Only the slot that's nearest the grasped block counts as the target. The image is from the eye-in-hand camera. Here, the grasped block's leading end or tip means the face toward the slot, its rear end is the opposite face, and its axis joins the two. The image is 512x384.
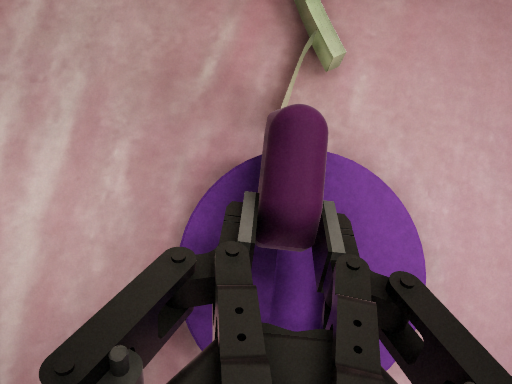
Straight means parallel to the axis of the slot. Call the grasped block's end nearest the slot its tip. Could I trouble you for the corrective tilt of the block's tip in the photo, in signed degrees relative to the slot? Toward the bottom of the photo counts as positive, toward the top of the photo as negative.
-4°
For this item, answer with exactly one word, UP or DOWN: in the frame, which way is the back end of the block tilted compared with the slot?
UP
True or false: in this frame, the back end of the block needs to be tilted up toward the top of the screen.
False
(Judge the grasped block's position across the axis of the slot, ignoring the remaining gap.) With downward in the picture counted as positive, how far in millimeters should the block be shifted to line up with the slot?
+41.7 mm
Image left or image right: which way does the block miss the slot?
Image left
